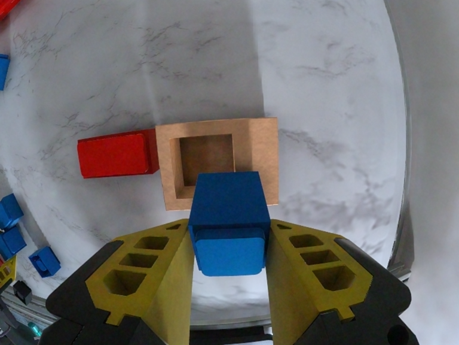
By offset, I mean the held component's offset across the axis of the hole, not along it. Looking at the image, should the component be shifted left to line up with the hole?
Yes
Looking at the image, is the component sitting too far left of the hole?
No
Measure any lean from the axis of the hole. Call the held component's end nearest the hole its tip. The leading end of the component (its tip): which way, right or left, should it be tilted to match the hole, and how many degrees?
Right, 3°
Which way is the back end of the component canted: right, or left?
It's canted right.
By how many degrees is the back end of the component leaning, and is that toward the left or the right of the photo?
3°, toward the right.
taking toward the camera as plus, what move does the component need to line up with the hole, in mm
+12.0 mm
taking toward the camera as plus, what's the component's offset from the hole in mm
-12.0 mm
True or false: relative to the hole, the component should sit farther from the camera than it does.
False
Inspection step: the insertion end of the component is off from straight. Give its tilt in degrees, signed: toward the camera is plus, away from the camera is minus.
16°
